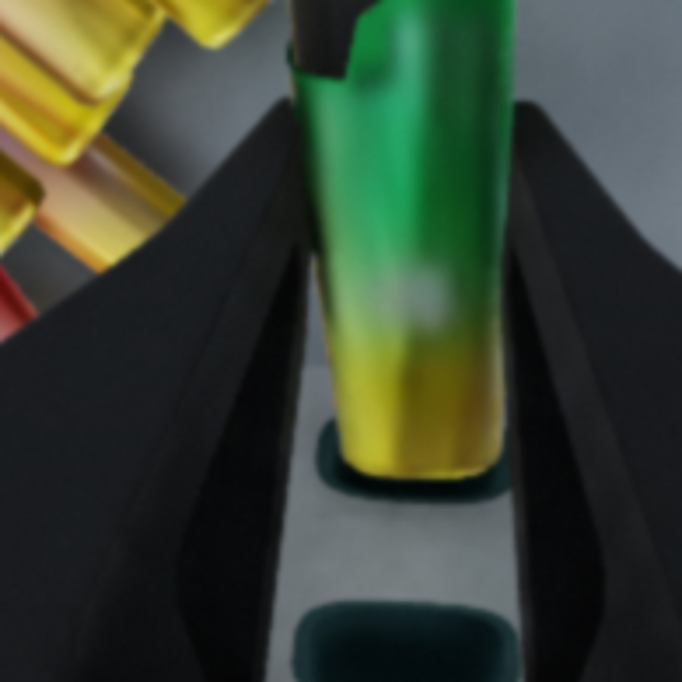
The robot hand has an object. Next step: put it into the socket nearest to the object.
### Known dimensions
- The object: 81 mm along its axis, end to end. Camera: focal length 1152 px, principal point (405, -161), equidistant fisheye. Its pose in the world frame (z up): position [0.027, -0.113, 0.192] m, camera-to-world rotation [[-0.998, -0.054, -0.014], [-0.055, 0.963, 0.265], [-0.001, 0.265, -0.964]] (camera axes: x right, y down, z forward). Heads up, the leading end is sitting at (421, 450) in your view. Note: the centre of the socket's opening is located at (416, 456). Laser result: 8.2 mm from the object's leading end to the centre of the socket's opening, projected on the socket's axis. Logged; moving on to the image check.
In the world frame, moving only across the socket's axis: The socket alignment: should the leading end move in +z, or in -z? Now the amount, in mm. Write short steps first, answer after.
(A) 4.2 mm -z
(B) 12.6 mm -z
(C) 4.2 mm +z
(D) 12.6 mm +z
Move right ≈ -0.6 mm, along [-1.00, 0.02, 0.09]
Move away from the camera ≈ 4.2 mm, along [-0.09, -0.20, -0.98]
z: -0.6 × 0.09 + 4.2 × -0.98 = -4.2 mm
Answer: A
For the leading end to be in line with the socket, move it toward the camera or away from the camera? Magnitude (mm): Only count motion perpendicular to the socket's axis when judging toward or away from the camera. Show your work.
Leading end at (421, 450), socket at (416, 456)
Gap along the axis ≈ 8.2 mm
Pushed straight in, it lands at (418, 481)
Its miss has a component of 24.4 px toward the camera
Scale that way ≈ 5.85 px/mm
Offset = 24.4 / 5.85 = 4.2 mm
Answer: 4.2 mm away
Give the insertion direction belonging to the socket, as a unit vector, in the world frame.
[0.00, 0.98, -0.20]
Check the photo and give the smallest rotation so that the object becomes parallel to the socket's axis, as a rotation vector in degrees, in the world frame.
[1, -1, -5]
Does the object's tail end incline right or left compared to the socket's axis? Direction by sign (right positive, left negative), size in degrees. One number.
-5
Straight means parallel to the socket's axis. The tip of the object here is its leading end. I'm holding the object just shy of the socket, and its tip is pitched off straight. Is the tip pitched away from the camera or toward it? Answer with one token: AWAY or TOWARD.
AWAY
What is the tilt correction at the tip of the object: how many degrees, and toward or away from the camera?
2° toward the camera
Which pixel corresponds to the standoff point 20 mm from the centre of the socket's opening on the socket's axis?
(426, 375)
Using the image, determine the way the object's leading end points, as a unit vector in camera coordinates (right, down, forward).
[0.04, 0.88, 0.47]
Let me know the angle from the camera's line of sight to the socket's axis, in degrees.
32
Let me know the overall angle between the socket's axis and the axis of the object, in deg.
5
